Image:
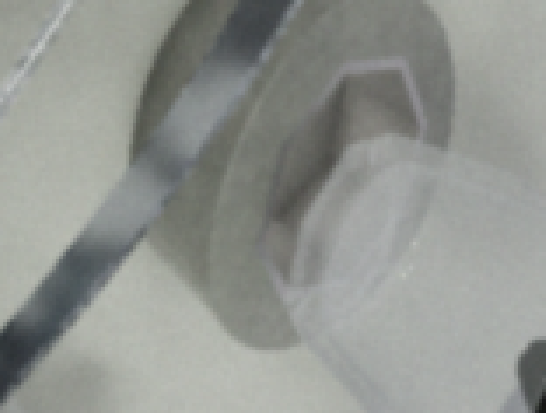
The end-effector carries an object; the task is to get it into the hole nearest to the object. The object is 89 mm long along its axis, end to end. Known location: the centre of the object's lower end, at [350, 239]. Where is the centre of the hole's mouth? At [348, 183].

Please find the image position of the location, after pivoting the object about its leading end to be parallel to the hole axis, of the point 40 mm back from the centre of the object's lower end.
[436, 319]
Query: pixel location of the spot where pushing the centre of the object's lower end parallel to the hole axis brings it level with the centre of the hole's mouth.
[315, 210]
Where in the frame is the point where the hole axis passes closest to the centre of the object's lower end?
[383, 211]
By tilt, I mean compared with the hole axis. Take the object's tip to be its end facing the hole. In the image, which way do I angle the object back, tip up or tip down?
Tip up
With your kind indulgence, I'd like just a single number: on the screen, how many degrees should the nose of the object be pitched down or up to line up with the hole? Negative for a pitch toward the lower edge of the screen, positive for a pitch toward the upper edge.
+7°
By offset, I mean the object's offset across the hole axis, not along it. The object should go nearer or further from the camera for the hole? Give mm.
Further, 9.2 mm.
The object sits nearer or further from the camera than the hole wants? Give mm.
Nearer, 9.2 mm.
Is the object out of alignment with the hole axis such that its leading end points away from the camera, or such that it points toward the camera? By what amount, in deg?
Toward, 3°
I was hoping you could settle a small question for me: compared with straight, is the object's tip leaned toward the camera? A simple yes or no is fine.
Yes
